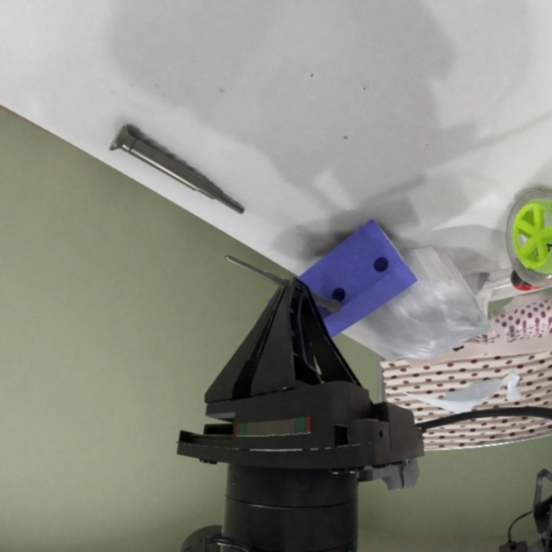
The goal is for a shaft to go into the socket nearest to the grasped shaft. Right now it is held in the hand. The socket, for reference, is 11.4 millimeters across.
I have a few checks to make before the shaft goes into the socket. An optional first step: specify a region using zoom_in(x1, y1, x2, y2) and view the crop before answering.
zoom_in(280, 260, 380, 360)
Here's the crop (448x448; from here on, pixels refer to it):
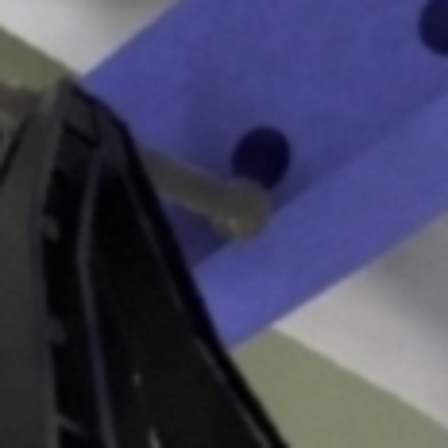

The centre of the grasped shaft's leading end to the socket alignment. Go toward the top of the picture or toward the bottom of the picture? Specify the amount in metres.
0.0089 m up

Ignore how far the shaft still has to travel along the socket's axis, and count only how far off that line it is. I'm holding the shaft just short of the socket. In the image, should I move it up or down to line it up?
up

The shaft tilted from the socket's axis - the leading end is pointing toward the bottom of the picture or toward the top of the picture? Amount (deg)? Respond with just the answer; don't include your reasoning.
1 deg down

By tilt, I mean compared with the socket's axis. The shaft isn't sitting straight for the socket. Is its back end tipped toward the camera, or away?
Away
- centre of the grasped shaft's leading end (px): (245, 212)
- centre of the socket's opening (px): (260, 159)
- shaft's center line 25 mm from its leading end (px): (158, 172)
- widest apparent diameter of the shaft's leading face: 62 px
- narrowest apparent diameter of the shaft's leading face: 51 px
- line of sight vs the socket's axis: 33 deg
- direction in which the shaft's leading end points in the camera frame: [0.67, 0.32, 0.67]
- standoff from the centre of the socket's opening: 0.0013 m
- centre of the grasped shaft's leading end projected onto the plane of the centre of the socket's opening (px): (249, 214)
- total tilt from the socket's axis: 2 deg
